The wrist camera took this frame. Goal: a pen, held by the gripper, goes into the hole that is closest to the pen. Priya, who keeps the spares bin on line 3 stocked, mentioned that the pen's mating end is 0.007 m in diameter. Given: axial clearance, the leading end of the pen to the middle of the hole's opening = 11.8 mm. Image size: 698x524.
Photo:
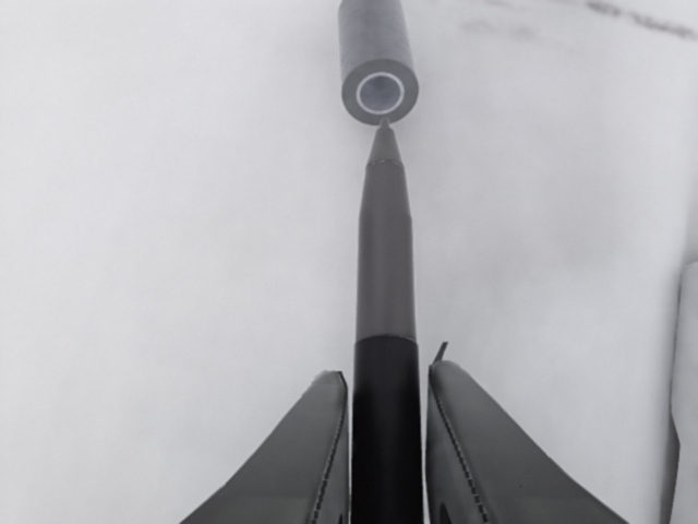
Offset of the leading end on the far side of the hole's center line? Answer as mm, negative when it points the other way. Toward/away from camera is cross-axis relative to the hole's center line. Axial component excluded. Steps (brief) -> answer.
Leading end at [384, 117], hole at [380, 93]
Gap along the axis ≈ 11.8 mm
Pushed straight in, it lands at [380, 81]
Its miss has a component of 12.4 px nearer to the camera
Scale that way ≈ 4.41 px/mm
Offset = 12.4 / 4.41 = 2.8 mm
Final answer: -2.8
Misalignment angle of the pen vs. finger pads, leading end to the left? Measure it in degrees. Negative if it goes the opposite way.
0
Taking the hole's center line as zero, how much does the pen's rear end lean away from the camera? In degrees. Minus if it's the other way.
14
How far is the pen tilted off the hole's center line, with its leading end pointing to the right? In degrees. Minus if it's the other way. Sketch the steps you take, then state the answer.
Leading end at [384, 117]
50 mm back along its center line: [386, 391]
If it were straight, that would be at [414, 354]
The difference has a component of 34.9 px to the left
At about 7.36 px/mm, that's 34.9 / 7.36 = 4.7 mm
Its rear end leans asin(4.7 / 50) = 5° that way, so its leading end points to the right
Final answer: 5
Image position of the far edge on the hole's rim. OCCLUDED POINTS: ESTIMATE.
[382, 111]
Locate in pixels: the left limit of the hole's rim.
[359, 97]
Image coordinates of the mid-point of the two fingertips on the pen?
[387, 399]
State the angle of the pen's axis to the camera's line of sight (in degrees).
50°
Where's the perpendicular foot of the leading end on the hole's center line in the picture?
[384, 130]
